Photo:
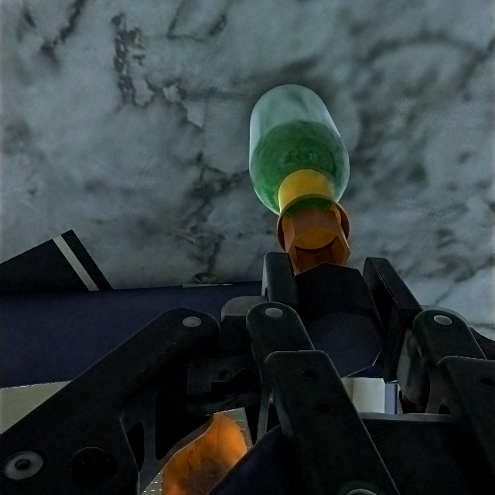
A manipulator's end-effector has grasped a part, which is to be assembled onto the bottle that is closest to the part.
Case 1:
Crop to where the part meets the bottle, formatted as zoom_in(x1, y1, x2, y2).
zoom_in(190, 160, 410, 380)
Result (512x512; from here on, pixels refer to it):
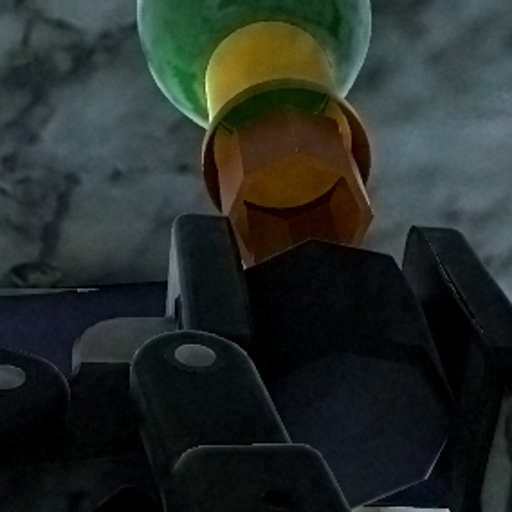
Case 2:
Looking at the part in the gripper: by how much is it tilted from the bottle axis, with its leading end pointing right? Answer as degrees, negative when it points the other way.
-1
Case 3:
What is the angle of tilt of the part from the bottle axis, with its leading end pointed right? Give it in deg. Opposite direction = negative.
-1
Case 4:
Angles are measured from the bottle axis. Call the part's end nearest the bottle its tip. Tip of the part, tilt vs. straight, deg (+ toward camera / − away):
4°
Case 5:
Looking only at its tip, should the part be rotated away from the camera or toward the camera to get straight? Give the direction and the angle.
Away from the camera, 4°
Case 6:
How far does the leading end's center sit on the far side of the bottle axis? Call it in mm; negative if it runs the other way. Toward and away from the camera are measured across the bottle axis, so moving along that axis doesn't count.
-1.0
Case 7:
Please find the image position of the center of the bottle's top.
(299, 220)
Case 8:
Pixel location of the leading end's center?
(316, 319)
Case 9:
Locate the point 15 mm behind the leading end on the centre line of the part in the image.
(335, 396)
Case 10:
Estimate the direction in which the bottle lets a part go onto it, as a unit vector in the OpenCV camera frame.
[0.01, -0.46, 0.89]
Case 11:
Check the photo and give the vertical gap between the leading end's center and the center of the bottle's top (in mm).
28.3
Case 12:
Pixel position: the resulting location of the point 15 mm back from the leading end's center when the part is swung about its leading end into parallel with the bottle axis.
(331, 389)
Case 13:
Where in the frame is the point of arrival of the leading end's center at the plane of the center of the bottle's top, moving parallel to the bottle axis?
(293, 215)
